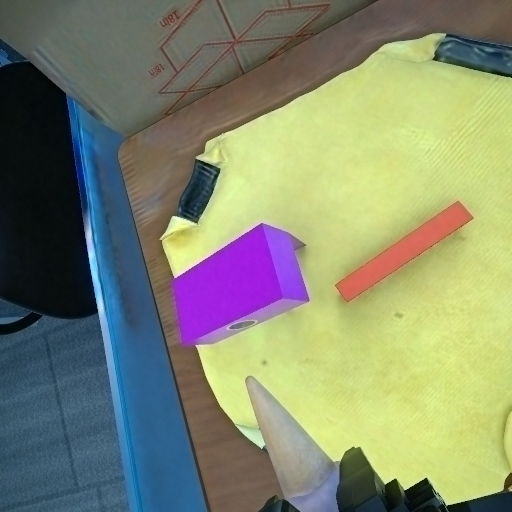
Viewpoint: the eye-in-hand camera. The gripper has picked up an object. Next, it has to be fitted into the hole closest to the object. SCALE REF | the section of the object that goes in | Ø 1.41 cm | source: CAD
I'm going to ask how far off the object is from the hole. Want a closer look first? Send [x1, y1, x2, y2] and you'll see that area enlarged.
[130, 280, 350, 500]
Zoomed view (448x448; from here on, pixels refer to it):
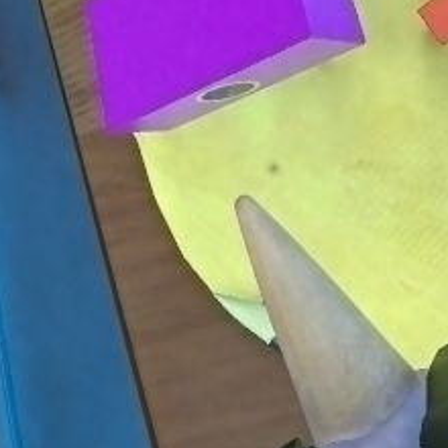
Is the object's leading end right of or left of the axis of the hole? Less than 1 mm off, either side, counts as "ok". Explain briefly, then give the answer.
Leading end at (239, 196), hole at (228, 91)
Gap along the axis ≈ 27.5 mm
Pushed straight in, it lands at (216, 92)
Its miss has a component of 11.7 px left
Scale that way ≈ 3.69 px/mm
Offset = 11.7 / 3.69 = 3.2 mm
Final answer: Left
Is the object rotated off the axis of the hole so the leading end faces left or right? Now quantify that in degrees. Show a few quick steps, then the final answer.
Leading end at (239, 196)
50 mm back along its center line: (350, 389)
If it were straight, that would be at (289, 419)
The difference has a component of 66.5 px right
At about 4.36 px/mm, that's 66.5 / 4.36 = 15.3 mm
Its rear end leans asin(15.3 / 50) = 18° that way, so its leading end points left
Final answer: 18° left
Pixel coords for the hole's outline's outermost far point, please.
(229, 97)
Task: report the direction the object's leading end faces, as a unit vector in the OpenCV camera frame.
[-0.52, -0.78, 0.35]
